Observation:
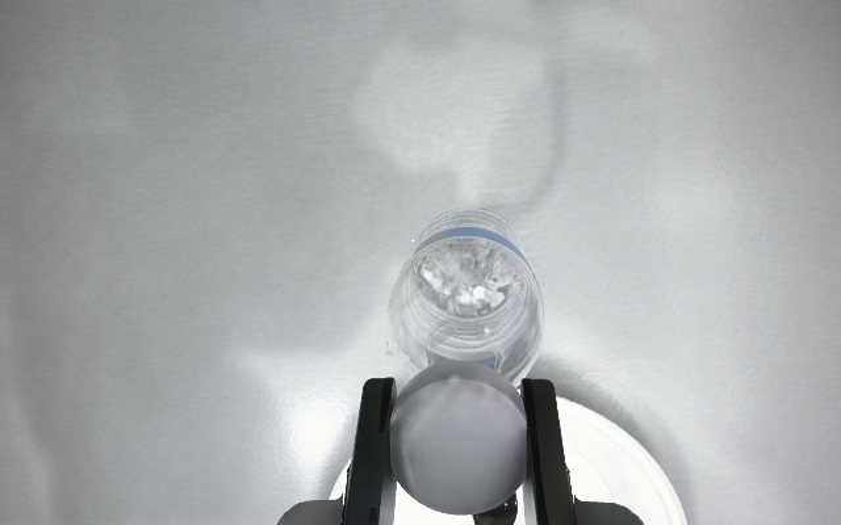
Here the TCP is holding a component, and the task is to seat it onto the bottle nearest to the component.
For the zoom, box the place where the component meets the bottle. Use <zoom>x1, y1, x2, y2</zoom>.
<zoom>310, 190, 630, 510</zoom>
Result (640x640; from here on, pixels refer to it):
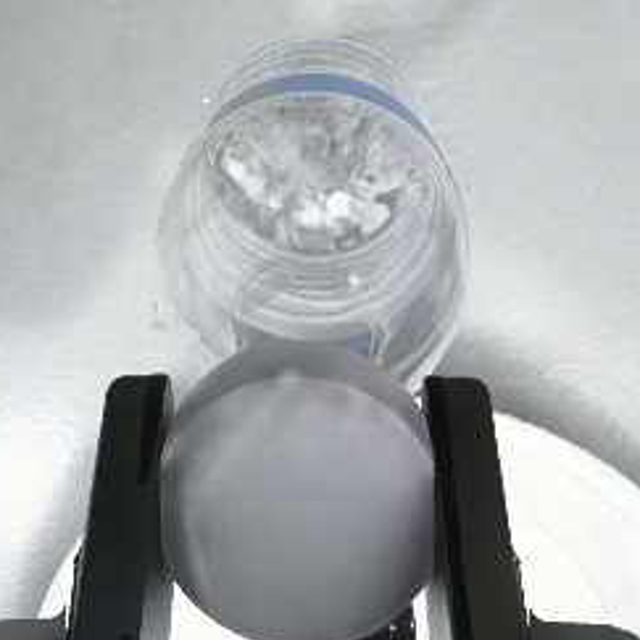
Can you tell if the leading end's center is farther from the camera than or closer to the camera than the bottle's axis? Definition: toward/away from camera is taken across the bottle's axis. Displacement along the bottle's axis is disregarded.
Closer
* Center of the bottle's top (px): (307, 351)
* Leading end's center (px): (299, 468)
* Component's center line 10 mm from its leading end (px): (298, 508)
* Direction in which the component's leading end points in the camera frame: [0.07, -0.16, 0.98]
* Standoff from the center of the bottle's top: 57.3 mm
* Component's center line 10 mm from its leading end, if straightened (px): (297, 510)
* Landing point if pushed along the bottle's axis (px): (307, 308)
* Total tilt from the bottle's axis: 1°
